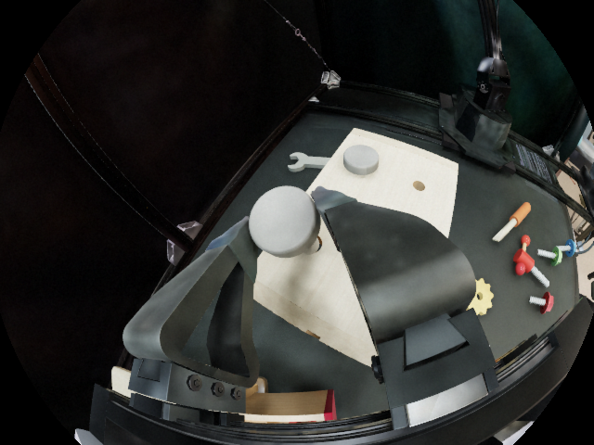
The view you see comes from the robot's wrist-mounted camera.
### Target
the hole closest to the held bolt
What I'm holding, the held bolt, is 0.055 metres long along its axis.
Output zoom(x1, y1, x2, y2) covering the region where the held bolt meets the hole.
zoom(240, 160, 360, 280)
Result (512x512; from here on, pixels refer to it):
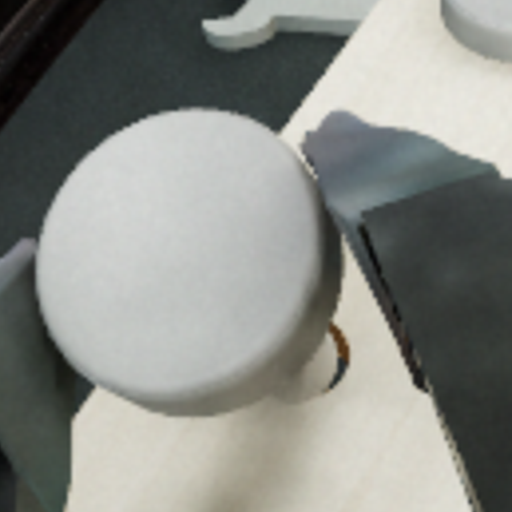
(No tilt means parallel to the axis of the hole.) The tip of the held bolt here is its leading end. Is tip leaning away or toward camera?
away
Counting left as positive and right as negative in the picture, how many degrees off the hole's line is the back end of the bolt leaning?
10°
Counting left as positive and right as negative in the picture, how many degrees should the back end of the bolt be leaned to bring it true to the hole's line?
-10°
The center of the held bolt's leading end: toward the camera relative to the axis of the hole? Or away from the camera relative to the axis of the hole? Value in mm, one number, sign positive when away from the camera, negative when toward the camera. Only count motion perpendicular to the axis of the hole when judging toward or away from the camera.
-5.7
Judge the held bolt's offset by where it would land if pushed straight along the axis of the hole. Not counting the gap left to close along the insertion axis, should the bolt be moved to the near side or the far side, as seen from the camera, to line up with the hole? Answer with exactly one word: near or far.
far
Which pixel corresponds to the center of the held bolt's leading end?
(294, 361)
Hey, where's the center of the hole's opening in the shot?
(303, 356)
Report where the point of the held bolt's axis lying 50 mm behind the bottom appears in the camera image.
(185, 258)
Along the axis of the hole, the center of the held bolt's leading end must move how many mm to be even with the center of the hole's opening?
10.6 mm
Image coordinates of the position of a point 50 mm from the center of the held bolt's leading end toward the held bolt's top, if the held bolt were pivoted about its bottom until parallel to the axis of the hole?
(242, 172)
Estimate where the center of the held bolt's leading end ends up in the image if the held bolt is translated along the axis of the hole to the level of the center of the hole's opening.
(301, 387)
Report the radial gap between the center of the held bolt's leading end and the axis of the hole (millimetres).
6.0 mm
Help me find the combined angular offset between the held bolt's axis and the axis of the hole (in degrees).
14°
